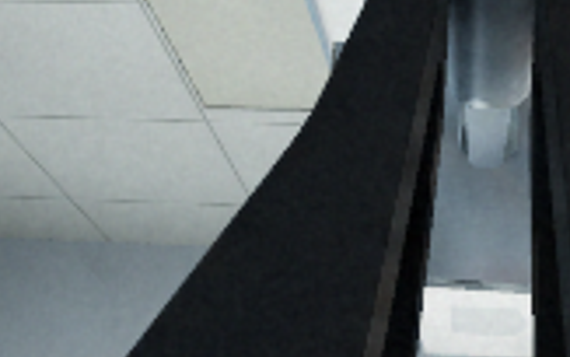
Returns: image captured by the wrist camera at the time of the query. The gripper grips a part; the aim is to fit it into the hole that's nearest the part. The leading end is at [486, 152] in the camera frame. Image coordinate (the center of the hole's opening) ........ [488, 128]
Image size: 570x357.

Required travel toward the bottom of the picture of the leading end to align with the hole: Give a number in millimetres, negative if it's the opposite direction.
-6
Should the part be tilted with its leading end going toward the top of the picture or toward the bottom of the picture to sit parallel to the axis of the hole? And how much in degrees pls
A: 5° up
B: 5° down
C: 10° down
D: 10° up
D
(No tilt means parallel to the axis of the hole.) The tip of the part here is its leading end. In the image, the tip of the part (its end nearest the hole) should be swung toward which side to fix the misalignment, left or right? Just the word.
right
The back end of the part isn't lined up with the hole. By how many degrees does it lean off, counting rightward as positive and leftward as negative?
+2°
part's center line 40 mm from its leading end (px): [490, 46]
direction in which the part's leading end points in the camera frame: [0.02, 0.47, 0.88]
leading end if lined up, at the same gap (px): [487, 113]
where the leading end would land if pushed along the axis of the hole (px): [486, 164]
